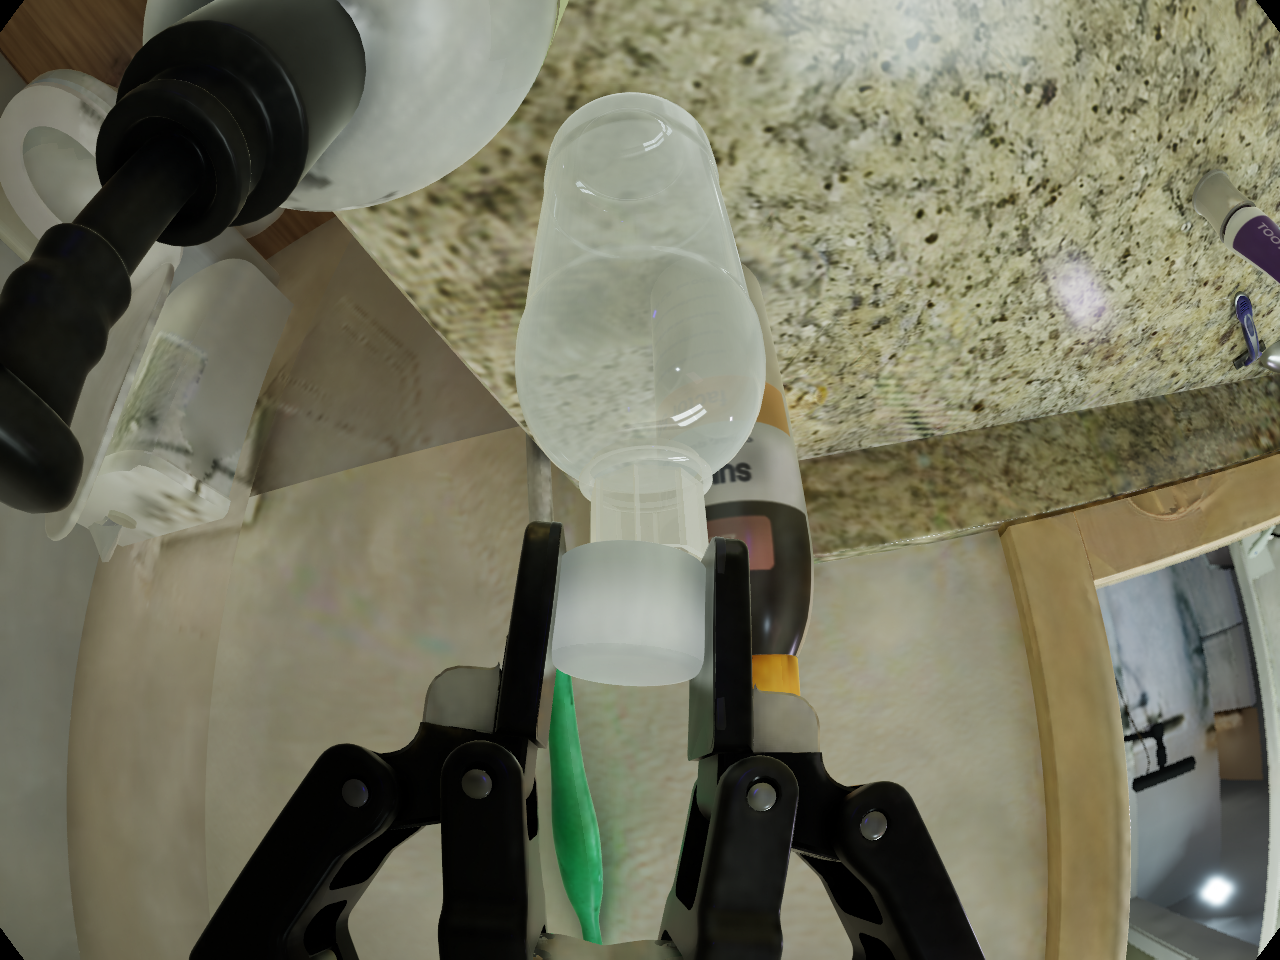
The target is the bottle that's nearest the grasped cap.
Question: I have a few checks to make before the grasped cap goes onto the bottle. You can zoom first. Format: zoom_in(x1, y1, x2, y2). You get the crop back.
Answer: zoom_in(570, 500, 820, 750)
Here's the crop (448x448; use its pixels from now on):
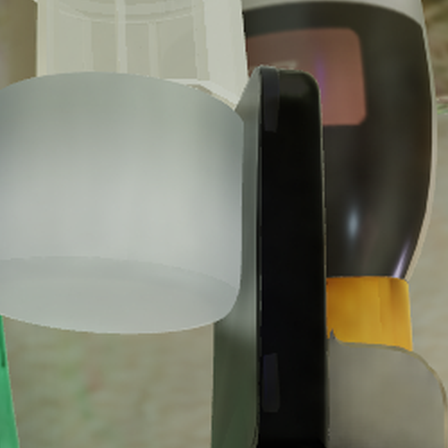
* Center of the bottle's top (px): (142, 114)
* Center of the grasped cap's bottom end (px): (111, 133)
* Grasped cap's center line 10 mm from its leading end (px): (105, 221)
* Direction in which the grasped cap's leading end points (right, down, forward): [0.05, -0.83, 0.56]
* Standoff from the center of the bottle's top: 2.6 mm
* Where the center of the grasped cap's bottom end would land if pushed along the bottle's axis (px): (110, 110)
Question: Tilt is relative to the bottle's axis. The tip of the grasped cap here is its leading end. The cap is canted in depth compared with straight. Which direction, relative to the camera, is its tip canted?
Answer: Away from the camera
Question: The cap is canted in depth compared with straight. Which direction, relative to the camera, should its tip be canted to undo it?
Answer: Toward the camera
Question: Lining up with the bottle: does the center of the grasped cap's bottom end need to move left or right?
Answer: Right
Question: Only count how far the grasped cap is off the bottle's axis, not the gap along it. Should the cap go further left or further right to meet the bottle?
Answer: right
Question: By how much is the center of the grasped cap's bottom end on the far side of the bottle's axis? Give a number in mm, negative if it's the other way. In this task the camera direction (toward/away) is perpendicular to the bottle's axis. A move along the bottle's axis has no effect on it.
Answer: -1.9
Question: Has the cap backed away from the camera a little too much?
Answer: No
